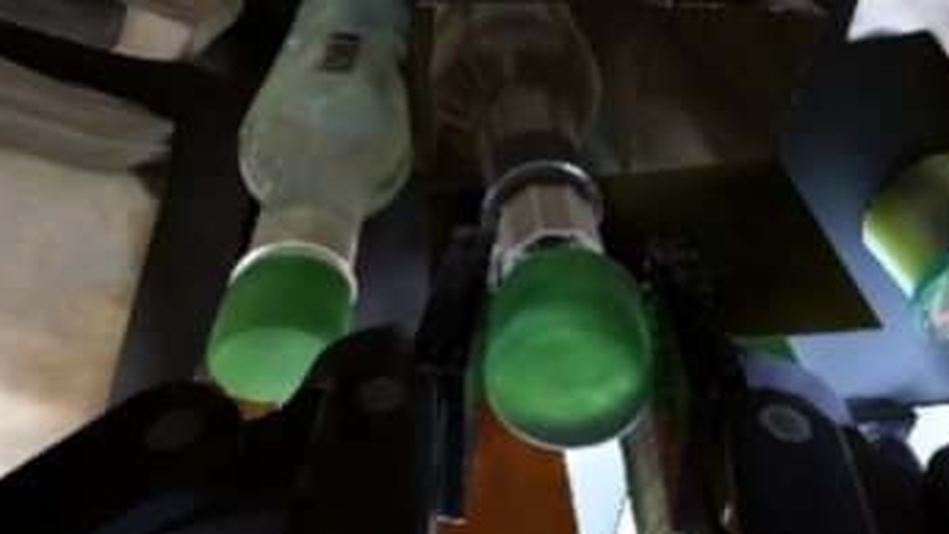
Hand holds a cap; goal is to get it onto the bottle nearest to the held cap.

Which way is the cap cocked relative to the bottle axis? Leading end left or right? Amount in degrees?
right, 8 degrees
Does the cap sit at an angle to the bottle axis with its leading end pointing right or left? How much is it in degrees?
right, 8 degrees
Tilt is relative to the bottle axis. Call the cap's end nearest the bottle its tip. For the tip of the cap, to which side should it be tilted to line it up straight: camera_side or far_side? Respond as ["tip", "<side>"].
["tip", "camera_side"]
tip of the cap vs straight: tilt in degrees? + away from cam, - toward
+13°
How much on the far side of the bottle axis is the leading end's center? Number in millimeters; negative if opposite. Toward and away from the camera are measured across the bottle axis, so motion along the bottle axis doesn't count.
-5
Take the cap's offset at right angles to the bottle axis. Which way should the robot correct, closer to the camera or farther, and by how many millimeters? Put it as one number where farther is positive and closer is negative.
+5 mm
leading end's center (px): [568, 311]
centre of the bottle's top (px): [553, 267]
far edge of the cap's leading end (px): [579, 371]
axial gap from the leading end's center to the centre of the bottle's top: 15 mm
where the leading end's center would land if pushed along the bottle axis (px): [555, 249]
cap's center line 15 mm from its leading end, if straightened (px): [586, 392]
